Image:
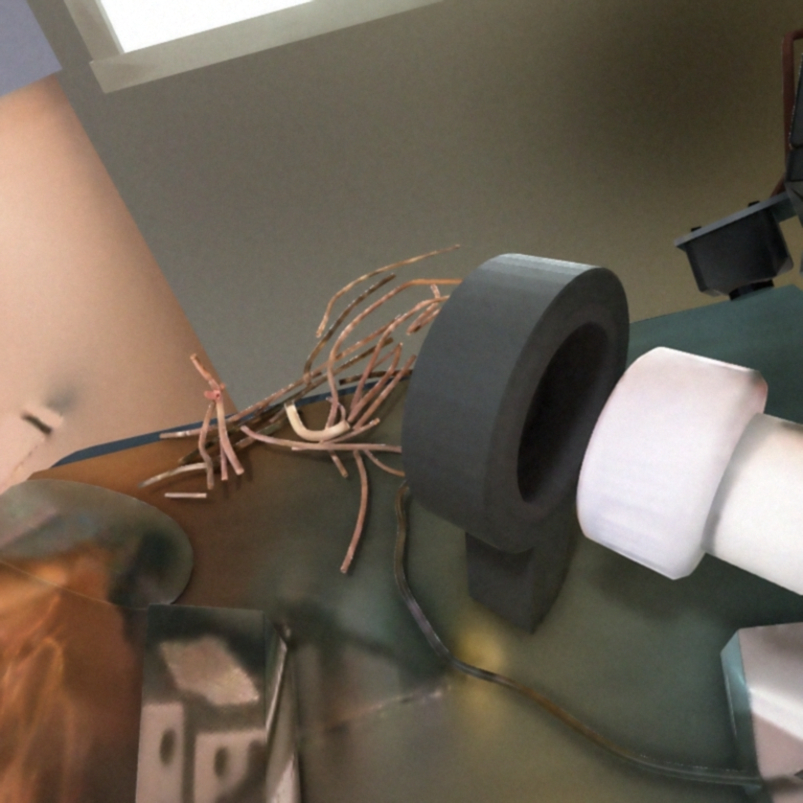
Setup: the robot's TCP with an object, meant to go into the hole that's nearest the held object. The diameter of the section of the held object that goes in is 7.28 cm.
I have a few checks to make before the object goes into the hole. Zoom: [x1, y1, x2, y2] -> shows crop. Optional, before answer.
[323, 120, 803, 600]
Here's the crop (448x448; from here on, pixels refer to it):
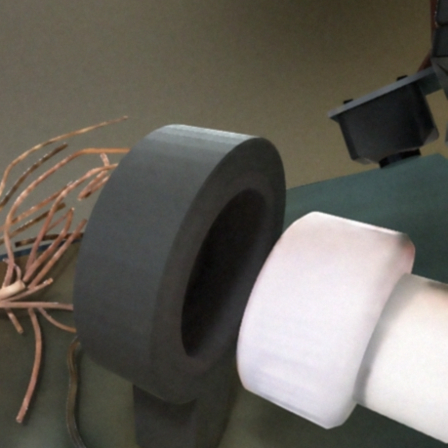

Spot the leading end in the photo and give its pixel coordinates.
[278, 300]

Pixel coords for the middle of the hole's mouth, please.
[228, 277]

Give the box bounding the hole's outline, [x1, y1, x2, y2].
[181, 188, 268, 360]

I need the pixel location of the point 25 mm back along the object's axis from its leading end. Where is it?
[346, 325]

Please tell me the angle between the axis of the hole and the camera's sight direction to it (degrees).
70

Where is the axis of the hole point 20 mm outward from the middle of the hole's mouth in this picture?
[276, 293]

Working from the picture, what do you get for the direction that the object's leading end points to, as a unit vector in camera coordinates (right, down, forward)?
[-0.73, -0.31, 0.60]

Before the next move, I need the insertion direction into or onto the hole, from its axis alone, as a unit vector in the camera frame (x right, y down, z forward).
[-0.75, -0.29, 0.59]

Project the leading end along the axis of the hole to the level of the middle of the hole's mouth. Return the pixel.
[228, 283]

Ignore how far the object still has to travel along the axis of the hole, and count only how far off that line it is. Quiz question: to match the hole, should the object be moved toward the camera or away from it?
Toward it

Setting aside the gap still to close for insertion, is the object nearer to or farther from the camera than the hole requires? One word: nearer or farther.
farther

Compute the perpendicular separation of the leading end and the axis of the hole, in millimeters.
3
